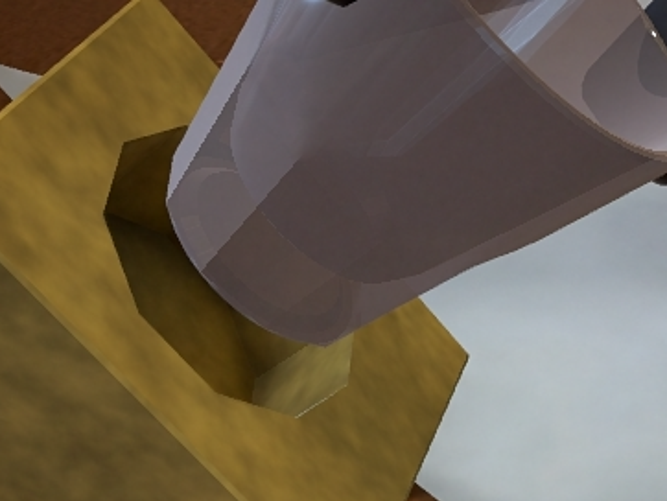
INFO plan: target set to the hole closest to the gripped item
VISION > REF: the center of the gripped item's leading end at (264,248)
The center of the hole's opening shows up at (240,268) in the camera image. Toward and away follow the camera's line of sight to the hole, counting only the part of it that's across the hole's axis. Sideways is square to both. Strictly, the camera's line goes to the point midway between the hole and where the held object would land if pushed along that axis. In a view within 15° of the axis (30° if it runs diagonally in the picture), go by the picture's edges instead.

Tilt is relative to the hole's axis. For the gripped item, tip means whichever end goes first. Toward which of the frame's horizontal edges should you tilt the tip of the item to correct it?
Toward the top edge
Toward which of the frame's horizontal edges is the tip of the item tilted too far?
Toward the bottom edge
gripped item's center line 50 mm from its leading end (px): (503,14)
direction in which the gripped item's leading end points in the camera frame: [-0.68, 0.53, 0.50]
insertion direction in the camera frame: [-0.74, 0.40, 0.54]
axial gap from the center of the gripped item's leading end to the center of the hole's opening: 5.6 mm
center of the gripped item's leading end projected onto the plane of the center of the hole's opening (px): (239,266)
